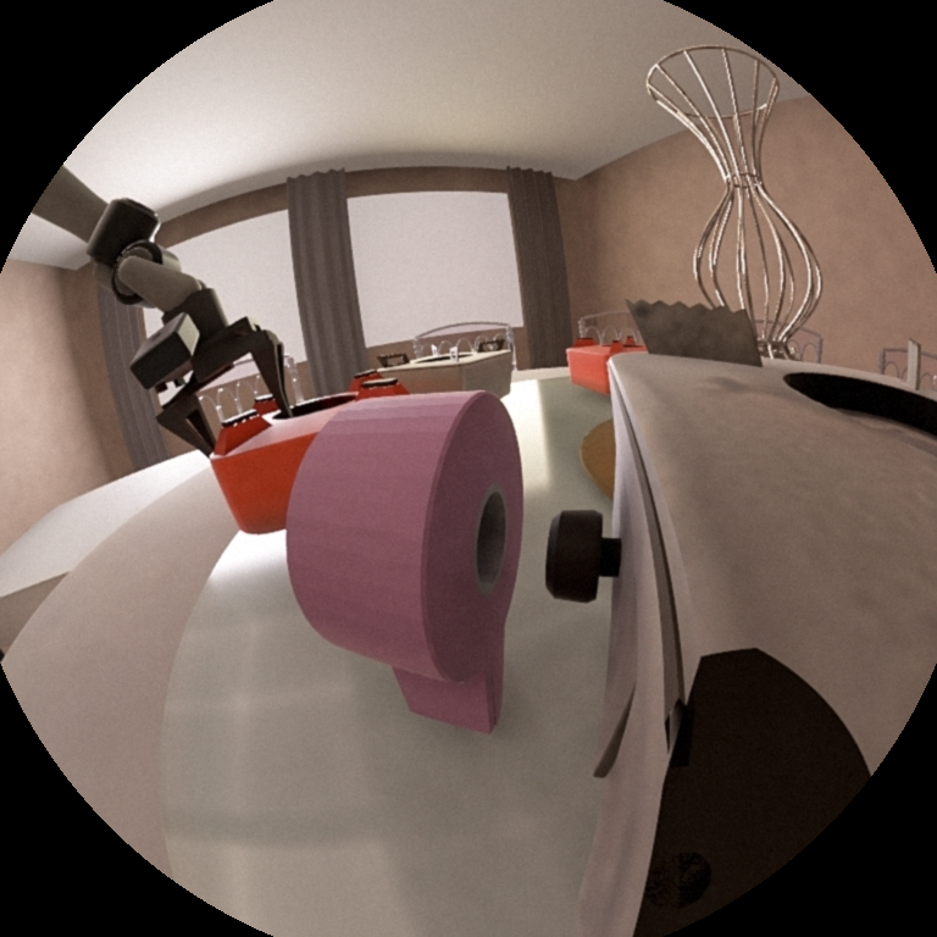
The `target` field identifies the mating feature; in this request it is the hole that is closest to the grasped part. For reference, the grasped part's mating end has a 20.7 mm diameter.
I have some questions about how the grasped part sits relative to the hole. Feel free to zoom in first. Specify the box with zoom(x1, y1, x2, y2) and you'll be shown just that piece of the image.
zoom(370, 330, 870, 830)
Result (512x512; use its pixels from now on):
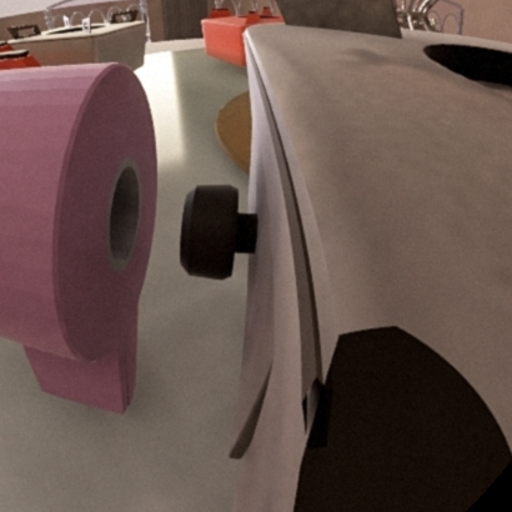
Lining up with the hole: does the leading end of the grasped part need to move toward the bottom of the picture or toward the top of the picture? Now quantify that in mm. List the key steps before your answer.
Leading end at [185, 229], hole at [126, 215]
Gap along the axis ≈ 13.5 mm
Pushed straight in, it lands at [126, 224]
Its miss has a component of 8.7 px toward the bottom of the picture
Scale that way ≈ 4.4 px/mm
Offset = 8.7 / 4.4 = 2.0 mm
Answer: 2.0 mm up
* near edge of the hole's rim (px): [110, 212]
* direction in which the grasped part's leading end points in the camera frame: [-0.93, -0.02, 0.36]
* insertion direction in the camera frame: [-0.93, -0.03, 0.36]
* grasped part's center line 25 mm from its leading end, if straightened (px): [298, 236]
